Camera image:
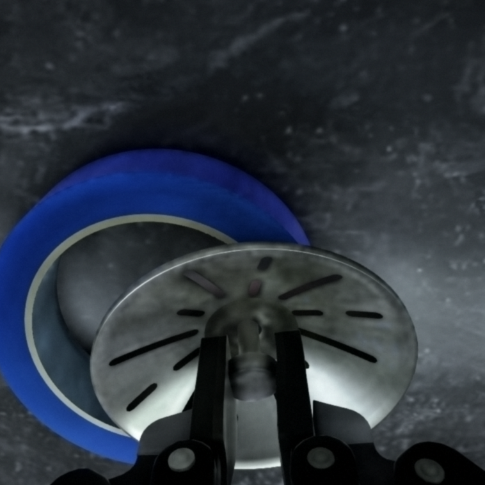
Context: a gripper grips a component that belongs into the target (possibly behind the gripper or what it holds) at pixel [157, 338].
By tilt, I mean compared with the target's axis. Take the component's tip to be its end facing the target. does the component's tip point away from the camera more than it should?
no

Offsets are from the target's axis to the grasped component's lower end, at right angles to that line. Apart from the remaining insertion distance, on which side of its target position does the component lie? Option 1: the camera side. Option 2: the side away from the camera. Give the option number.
1

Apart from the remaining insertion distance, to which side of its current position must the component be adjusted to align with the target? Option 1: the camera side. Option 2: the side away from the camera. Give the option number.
2

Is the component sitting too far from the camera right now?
No

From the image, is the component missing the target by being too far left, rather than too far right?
No

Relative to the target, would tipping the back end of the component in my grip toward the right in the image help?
No
